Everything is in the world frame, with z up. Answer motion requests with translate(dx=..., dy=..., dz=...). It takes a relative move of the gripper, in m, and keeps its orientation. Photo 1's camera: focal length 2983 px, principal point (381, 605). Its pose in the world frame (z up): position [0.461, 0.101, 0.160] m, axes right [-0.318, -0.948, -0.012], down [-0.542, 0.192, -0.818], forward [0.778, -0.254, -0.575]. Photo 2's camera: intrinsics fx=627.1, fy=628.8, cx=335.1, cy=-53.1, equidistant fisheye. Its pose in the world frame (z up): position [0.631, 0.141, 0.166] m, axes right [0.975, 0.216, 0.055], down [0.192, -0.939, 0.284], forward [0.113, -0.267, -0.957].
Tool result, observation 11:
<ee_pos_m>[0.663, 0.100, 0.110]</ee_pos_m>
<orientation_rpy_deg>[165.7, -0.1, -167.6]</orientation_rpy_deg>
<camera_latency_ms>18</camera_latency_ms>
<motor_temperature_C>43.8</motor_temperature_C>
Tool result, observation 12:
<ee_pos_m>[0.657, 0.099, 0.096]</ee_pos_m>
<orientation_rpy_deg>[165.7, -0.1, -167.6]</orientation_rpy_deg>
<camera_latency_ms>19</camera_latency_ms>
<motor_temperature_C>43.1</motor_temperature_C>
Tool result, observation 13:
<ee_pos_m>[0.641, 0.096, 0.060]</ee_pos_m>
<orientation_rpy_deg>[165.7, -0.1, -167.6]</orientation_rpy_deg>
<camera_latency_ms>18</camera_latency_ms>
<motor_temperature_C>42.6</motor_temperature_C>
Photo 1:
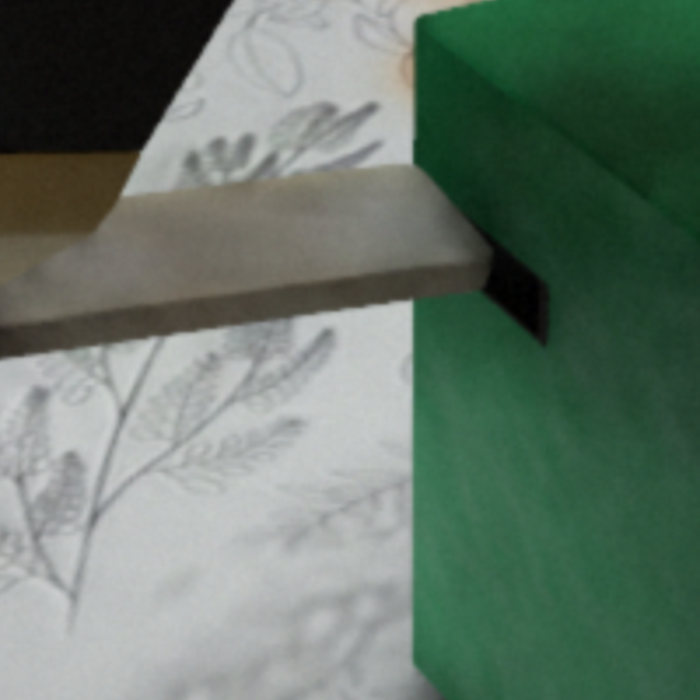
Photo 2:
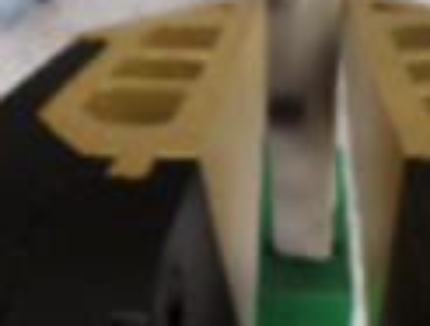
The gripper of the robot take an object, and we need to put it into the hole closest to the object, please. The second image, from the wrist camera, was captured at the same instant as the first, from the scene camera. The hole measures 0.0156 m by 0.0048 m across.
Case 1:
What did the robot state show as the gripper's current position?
[0.641, 0.096, 0.060]
